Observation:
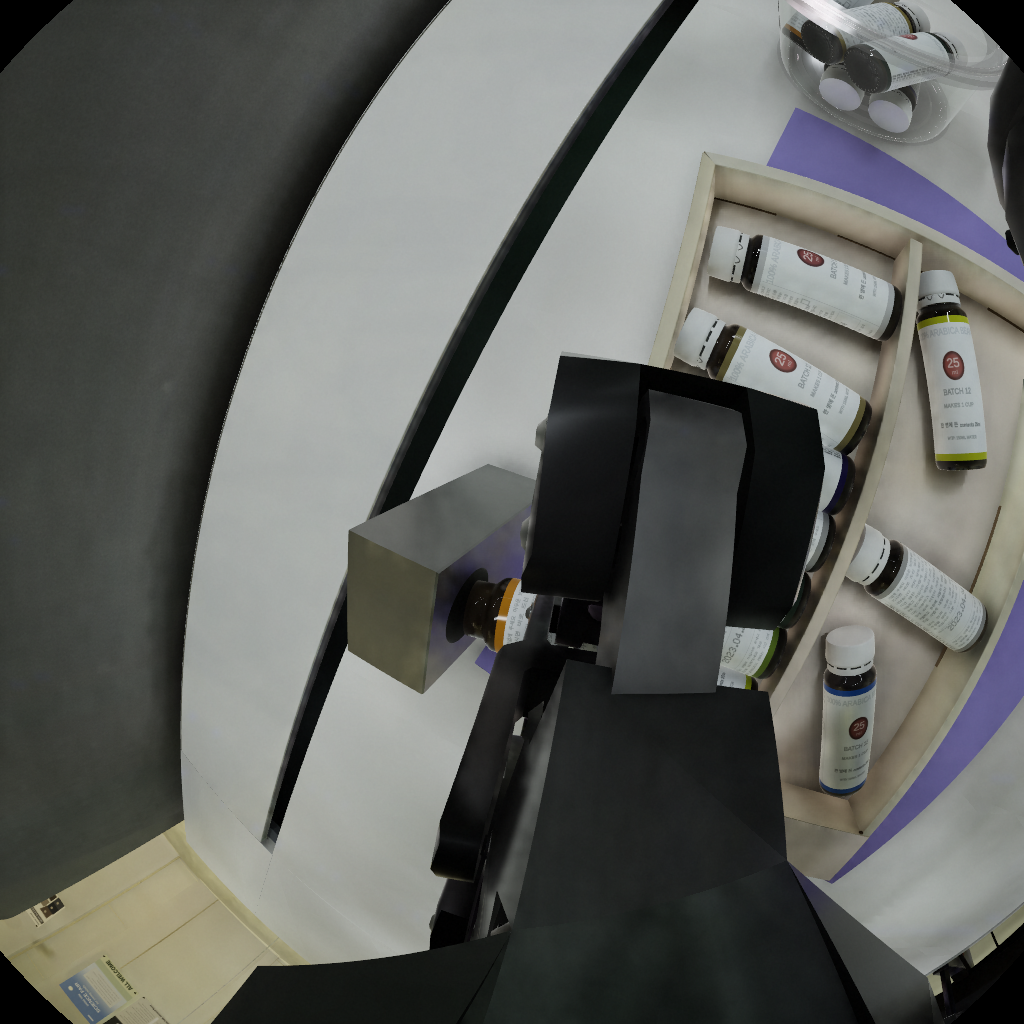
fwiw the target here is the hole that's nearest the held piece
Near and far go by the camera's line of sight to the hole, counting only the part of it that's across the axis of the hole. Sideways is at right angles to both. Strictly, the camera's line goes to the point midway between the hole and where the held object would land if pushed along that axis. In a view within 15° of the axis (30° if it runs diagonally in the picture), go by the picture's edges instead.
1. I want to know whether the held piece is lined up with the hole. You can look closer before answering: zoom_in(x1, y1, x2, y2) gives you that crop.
zoom_in(430, 520, 580, 670)
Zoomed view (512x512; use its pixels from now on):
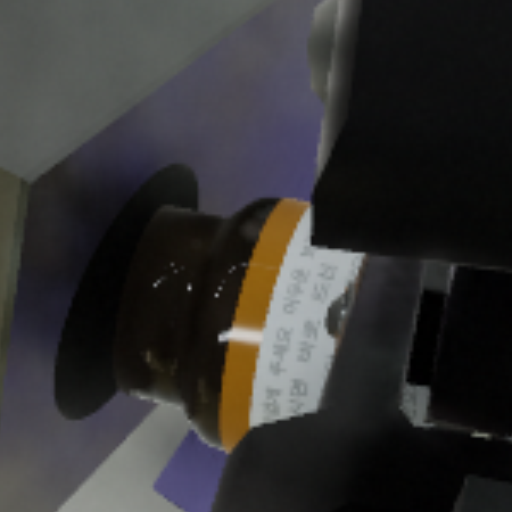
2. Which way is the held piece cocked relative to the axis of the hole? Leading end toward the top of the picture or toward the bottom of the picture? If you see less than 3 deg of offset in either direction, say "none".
Down
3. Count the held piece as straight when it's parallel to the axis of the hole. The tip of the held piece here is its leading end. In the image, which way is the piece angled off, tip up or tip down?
Tip down
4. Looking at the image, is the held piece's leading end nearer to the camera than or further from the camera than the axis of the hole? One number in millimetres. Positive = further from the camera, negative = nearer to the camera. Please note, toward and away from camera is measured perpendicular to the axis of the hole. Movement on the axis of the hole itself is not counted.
-2.6
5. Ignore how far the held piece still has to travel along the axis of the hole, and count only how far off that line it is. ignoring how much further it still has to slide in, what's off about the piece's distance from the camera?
it's too close
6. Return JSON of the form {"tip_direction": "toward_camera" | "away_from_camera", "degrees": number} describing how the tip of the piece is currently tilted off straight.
{"tip_direction": "toward_camera", "degrees": 3}
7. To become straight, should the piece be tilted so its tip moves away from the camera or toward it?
It should be tilted so its tip moves away from the camera.
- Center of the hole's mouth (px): (129, 293)
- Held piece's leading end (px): (148, 299)
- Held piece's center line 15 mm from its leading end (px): (303, 335)
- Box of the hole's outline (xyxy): [54, 163, 199, 419]
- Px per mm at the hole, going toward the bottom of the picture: 10.4
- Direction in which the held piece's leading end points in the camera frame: [-0.96, -0.17, 0.22]
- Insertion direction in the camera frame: [-0.89, -0.34, 0.32]
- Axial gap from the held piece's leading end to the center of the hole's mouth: 2.8 mm
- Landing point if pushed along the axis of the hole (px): (122, 287)
